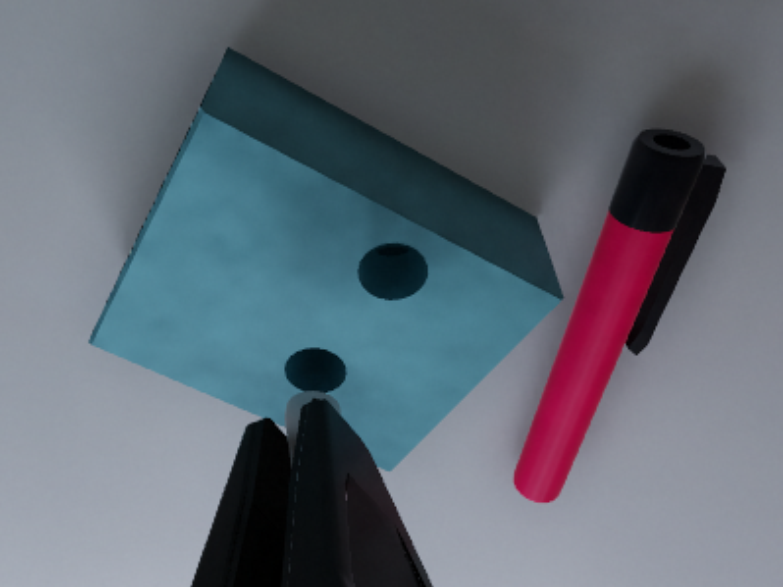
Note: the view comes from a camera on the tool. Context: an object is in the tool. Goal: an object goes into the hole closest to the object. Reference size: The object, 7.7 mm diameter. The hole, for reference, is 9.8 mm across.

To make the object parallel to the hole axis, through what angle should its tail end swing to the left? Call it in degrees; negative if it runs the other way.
+0.7

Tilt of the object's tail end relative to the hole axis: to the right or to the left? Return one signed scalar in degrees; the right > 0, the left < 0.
+0.7

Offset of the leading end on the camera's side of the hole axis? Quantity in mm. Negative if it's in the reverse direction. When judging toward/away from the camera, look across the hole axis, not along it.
+4.9

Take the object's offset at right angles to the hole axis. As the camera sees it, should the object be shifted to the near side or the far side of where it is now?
the far side

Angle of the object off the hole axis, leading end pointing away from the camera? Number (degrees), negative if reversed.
-1.3
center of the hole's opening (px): (315,371)
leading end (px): (313,410)
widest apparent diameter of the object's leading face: 55 px
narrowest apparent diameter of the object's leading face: 37 px
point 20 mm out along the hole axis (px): (306,470)
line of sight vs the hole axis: 43.2°
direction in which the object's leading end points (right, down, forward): [0.07, -0.63, 0.77]
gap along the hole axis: 13.1 mm
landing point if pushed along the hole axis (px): (318,348)
